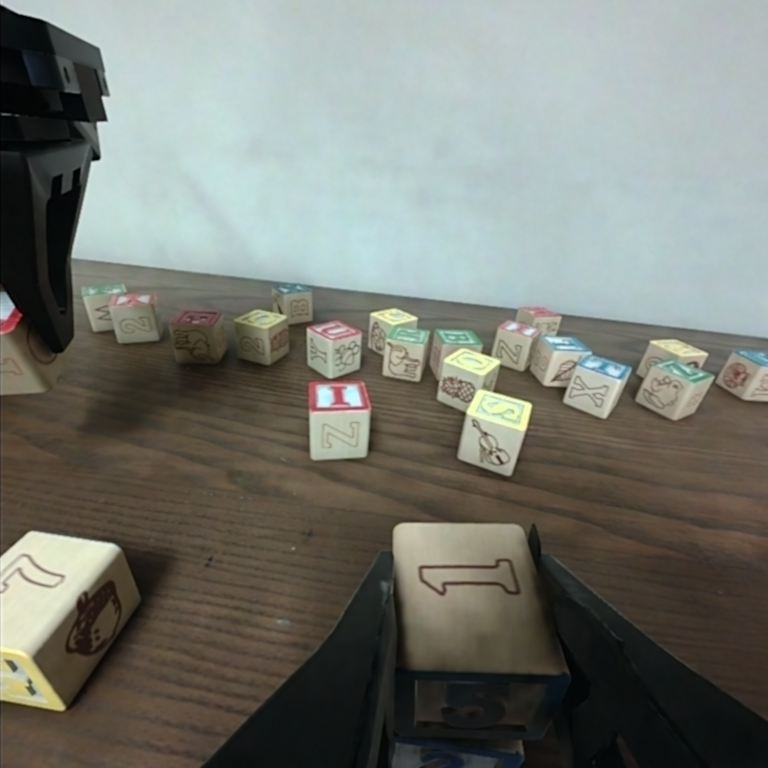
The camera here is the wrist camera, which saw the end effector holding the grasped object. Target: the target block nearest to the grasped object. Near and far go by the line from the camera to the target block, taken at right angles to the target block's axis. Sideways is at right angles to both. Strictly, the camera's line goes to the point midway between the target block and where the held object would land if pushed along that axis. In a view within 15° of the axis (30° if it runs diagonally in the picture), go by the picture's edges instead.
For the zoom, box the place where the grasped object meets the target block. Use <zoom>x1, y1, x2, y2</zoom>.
<zoom>320, 498, 590, 768</zoom>
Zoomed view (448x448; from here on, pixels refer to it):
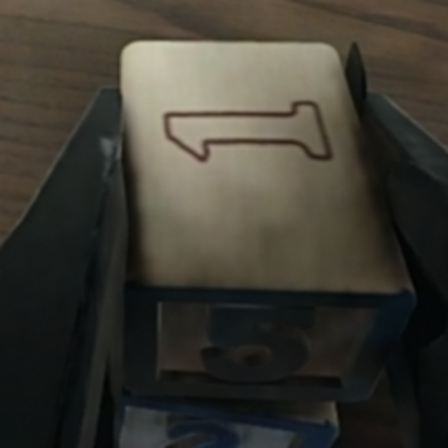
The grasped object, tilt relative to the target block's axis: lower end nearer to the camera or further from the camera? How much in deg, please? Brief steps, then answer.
If it were straight, the grasped object would be seen about 28° from end-on
It's seen about 24° from end-on
Its tail end leans 28 - 24 = 4° nearer to the camera, so its lower end points further from the camera
So: Further, 4 deg
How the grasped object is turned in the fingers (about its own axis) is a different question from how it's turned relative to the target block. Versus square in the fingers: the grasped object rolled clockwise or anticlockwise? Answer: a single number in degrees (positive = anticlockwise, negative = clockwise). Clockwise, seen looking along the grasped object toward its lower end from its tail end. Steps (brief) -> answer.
Across its lower end, its midline runs from (126, 260) to (333, 266)
Square in the fingers, that would run from (126, 256) to (334, 270)
So it's rolled about 2° anticlockwise
So: 2
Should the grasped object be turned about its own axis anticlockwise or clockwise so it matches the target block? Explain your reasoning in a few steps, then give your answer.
Across its lower end, its midline runs from (126, 260) to (333, 266)
Matched to the target block, that would run from (126, 254) to (334, 272)
So it's rolled about 3° anticlockwise
So: Clockwise
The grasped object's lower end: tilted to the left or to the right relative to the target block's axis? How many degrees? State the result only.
Right, 5 deg
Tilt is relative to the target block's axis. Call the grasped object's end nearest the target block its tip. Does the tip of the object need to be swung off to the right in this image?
No.
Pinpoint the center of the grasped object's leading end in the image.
(228, 263)
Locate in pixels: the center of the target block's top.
(220, 276)
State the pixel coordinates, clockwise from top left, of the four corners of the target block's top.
(130, 162), (298, 186), (340, 429), (116, 394)
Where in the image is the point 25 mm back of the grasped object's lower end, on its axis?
(242, 167)
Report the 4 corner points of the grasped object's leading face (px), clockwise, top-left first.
(127, 158), (308, 161), (365, 405), (125, 395)
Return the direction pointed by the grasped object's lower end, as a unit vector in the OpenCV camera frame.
[0.04, 0.85, 0.52]
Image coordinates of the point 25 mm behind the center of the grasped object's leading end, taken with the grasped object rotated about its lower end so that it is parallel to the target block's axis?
(264, 160)
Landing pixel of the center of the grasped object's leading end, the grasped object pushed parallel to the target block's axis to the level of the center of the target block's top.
(224, 276)
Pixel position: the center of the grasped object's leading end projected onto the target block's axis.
(224, 263)
